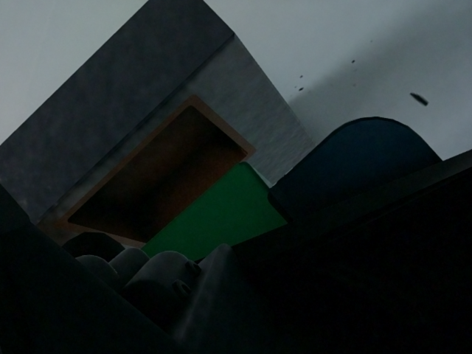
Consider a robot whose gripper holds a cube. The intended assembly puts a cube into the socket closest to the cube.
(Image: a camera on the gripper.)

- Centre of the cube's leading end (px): (206,233)
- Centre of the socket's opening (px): (167,183)
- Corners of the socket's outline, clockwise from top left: (65,221), (190,103), (249,153), (149,244)
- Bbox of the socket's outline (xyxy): [65, 103, 249, 244]
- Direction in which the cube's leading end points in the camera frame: [-0.58, -0.71, 0.39]
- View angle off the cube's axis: 69°
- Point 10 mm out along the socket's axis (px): (183,205)
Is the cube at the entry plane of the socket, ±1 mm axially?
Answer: No
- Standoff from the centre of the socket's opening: 0.0280 m
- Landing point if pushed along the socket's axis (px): (157,168)
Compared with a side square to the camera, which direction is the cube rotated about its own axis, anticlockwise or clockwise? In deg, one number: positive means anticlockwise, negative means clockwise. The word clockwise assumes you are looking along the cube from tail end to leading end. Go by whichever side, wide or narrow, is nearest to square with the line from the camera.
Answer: 12
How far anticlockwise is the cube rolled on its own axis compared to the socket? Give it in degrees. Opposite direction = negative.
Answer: -2
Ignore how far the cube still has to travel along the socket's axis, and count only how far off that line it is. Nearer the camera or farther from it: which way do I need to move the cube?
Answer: Farther from it.
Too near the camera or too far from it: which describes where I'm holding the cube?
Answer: Too near the camera.
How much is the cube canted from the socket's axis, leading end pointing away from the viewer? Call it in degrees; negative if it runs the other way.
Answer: -1
